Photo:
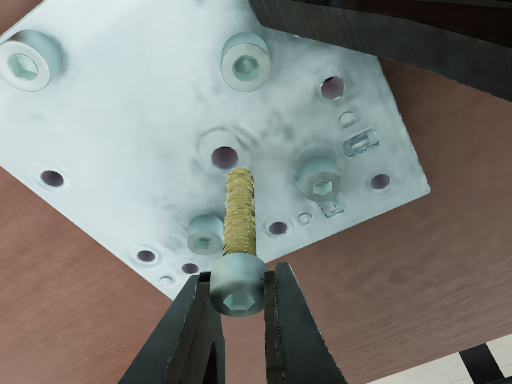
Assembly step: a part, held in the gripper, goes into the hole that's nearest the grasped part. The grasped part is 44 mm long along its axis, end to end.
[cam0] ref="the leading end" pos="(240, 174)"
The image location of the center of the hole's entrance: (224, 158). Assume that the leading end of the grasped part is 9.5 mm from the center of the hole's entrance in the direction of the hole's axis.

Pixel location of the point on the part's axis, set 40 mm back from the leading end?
(239, 287)
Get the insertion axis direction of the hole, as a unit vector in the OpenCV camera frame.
[-0.04, -0.63, 0.78]
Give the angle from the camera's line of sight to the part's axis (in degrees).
36 degrees
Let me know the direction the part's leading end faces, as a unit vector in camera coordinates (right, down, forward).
[-0.03, -0.63, 0.78]
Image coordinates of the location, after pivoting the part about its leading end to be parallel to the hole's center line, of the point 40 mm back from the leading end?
(242, 286)
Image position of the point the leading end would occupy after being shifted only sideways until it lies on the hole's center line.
(224, 176)
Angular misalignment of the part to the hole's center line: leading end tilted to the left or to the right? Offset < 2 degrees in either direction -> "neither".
neither
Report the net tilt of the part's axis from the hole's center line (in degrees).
1 degree
